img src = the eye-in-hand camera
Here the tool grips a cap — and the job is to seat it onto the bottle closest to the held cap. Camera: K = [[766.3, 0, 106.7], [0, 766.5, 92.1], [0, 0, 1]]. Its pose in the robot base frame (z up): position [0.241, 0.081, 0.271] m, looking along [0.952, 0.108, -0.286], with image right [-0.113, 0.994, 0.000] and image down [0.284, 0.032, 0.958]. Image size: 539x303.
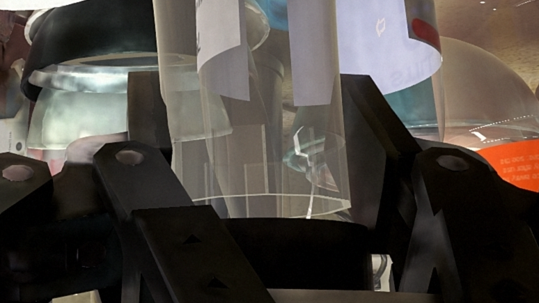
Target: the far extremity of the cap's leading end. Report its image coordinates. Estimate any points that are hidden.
(260, 239)
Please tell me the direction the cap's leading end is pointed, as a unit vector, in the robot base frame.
[-0.02, 0.02, -1.00]
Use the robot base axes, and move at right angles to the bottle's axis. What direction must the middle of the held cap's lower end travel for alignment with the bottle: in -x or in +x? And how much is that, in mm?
-x, 4.2 mm
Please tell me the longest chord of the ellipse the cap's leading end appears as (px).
212 px
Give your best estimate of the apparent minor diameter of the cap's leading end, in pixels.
22 px
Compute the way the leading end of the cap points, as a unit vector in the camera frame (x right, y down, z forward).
[0.02, -0.96, 0.27]
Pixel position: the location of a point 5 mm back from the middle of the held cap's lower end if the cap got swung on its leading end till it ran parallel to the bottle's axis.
(261, 255)
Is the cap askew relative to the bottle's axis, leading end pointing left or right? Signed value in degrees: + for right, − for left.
1
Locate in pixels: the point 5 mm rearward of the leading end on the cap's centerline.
(260, 255)
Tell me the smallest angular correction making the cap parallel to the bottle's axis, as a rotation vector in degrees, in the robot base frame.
[-1, -1, 0]
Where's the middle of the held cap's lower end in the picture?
(259, 229)
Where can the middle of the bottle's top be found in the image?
(256, 208)
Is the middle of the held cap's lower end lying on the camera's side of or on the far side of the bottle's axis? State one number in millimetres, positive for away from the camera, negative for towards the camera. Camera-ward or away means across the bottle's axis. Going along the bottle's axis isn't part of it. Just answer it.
4.5
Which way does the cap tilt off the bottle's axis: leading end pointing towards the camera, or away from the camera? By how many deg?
Towards, 1°
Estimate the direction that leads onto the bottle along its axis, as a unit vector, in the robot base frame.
[0.00, 0.00, -1.00]
